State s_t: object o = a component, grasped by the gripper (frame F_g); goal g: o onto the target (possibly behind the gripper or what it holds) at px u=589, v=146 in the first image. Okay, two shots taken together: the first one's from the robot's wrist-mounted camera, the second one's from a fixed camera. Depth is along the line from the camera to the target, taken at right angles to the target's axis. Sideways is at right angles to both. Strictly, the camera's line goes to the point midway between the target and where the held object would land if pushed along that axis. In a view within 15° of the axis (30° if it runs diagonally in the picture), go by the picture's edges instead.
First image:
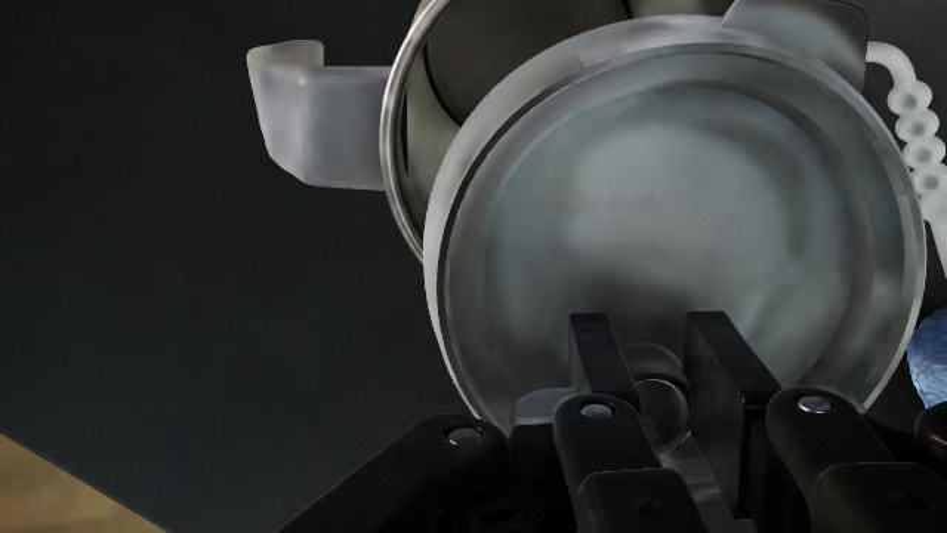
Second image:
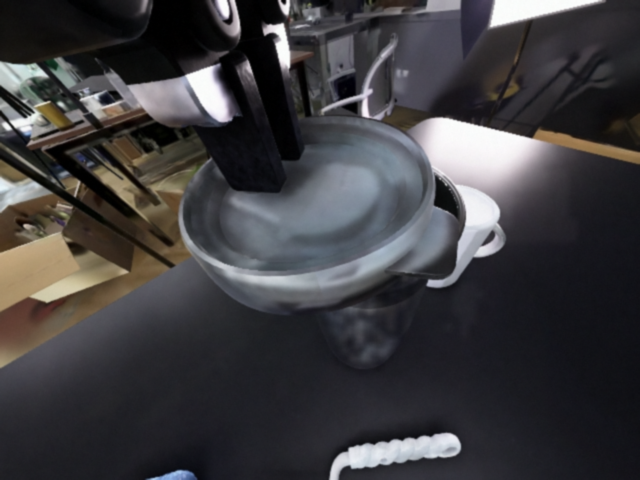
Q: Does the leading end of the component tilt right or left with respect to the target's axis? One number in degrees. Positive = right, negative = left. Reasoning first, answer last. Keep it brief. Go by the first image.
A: Leading end at (657, 256)
20 mm back along its center line: (679, 289)
If it were straight, that would be at (678, 290)
The difference has a component of 1.6 px right
At about 5.67 px/mm, that's 1.6 / 5.67 = 0.3 mm
Its tail end leans asin(0.3 / 20) = 1° that way, so its leading end points left
Final answer: -1

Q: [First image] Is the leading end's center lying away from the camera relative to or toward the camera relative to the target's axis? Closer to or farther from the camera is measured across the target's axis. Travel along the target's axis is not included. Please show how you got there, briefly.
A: The first image: leading end at (657, 256), target at (589, 146)
The second image: leading end at (311, 207), target at (364, 198)
Let g be the gap along the axis, d the offset away from the first image's camera, and s the offset to the right in the first image
s ≈ 0.3 mm
In the first image it looks 25.8 mm out along the axis: 0.22 g + 0.97 d = 25.8
In the second image it looks -4.0 mm out along the axis: 0.76 g - 0.28 d - 0.59 s = -4.0
Solving: g = 4.4 mm, d = 25.6 mm
Final answer: away
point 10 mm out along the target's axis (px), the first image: (595, 156)
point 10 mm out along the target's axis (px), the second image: (365, 180)
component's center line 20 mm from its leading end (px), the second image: (301, 167)
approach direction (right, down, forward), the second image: [0.15, 0.61, 0.78]
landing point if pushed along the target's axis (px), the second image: (312, 215)
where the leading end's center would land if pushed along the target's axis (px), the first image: (653, 249)
